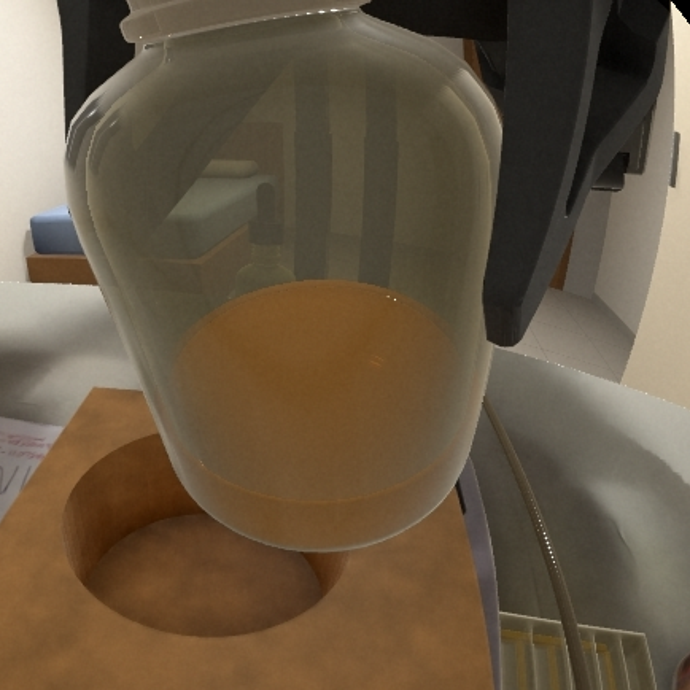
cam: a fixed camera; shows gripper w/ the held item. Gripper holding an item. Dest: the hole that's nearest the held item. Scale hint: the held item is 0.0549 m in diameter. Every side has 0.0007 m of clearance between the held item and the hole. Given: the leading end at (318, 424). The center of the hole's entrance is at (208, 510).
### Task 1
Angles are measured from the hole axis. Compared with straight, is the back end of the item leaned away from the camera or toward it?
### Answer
Toward the camera

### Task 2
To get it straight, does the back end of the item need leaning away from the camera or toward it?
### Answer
Away from the camera
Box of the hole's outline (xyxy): [61, 427, 353, 637]
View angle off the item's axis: 43°
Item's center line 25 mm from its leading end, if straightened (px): (334, 291)
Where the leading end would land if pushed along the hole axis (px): (307, 493)

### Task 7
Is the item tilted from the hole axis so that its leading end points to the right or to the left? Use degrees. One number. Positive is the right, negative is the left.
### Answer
10

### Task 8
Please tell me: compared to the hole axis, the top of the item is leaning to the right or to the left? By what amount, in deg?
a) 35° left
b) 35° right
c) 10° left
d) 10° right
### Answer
c
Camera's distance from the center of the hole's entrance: 9.7 cm

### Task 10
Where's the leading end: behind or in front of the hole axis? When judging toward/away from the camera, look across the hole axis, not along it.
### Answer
Behind
